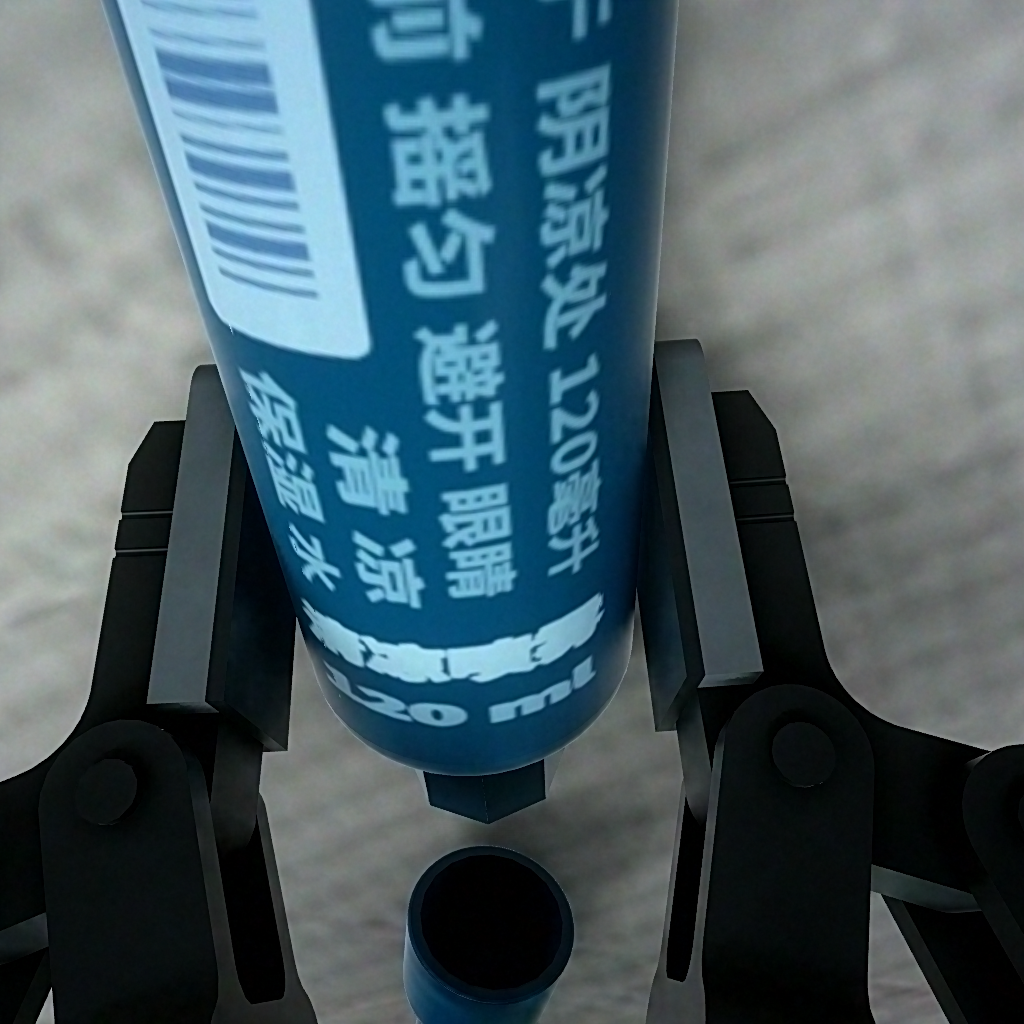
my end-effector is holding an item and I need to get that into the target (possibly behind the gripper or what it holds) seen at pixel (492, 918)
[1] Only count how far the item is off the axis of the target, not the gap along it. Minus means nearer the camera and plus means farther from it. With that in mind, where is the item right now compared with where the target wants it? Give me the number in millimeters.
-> +0.8 mm
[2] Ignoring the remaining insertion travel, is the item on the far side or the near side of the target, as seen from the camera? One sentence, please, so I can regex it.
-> It is on the far side.
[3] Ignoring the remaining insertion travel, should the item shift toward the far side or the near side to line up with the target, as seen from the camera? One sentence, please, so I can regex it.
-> It should shift toward the near side.
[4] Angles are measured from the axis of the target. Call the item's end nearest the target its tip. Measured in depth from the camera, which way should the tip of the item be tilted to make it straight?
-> Toward the camera
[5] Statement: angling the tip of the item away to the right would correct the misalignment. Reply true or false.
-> false
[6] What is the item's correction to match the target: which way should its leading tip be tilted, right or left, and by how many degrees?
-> Left, 10 degrees
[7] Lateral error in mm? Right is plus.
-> -6.9 mm
